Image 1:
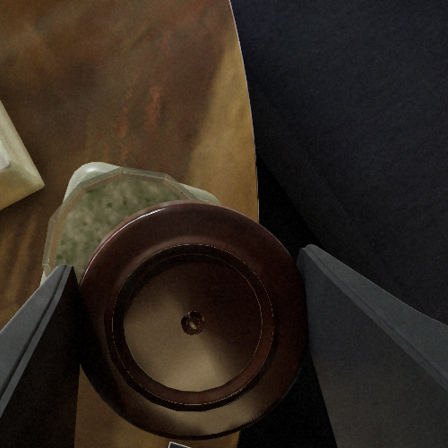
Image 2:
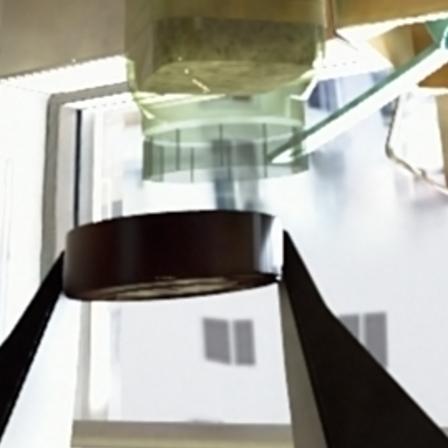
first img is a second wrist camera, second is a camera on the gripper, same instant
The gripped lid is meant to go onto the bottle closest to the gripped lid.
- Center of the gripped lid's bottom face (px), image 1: (188, 310)
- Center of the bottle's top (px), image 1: (131, 254)
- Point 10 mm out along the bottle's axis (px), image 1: (130, 254)
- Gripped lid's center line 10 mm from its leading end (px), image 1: (191, 321)
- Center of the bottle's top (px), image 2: (226, 175)
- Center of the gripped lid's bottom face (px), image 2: (175, 228)
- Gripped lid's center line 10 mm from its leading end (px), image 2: (176, 280)
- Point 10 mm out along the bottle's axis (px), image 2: (227, 220)
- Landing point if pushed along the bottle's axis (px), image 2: (175, 172)
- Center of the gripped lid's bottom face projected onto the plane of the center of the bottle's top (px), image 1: (185, 305)
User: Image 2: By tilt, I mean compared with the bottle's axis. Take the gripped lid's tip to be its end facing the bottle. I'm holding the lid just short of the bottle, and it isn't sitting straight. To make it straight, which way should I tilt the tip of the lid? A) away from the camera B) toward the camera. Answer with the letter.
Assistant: B
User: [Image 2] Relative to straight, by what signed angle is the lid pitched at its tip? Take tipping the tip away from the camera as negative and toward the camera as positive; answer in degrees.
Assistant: -7°
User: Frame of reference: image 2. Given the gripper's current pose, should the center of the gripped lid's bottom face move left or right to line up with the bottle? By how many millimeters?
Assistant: Right, 11 mm
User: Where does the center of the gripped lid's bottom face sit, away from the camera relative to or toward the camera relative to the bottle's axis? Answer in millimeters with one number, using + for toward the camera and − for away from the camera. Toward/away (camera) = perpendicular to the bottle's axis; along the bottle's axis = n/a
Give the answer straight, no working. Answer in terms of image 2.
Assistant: 12
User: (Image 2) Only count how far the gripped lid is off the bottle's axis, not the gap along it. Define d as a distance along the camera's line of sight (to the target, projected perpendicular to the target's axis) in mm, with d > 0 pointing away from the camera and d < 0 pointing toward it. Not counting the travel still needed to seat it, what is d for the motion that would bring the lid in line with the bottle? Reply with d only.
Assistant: 12
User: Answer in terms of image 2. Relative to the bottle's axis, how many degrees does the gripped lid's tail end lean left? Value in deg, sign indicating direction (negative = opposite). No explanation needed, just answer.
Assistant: -1
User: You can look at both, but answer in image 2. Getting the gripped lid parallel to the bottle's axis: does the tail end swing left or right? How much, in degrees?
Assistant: Left, 1°
